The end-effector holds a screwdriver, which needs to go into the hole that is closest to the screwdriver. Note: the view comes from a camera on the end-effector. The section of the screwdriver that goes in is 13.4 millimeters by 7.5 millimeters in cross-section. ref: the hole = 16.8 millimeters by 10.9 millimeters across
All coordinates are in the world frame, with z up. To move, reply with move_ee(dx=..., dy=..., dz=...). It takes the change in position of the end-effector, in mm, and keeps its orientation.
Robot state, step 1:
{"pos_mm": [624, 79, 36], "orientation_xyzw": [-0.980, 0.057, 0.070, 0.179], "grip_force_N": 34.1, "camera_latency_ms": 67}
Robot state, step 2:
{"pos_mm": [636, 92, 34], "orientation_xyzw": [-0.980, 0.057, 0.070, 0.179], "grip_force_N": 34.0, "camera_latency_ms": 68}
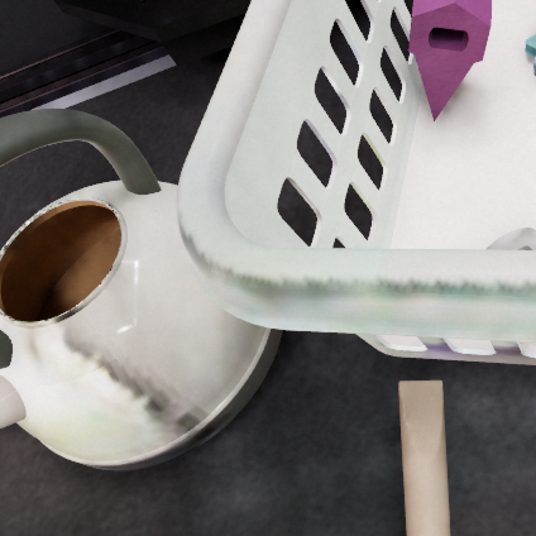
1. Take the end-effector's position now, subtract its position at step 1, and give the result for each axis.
[12, 13, -2]
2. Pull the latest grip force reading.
34.0 N
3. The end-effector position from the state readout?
[636, 92, 34]
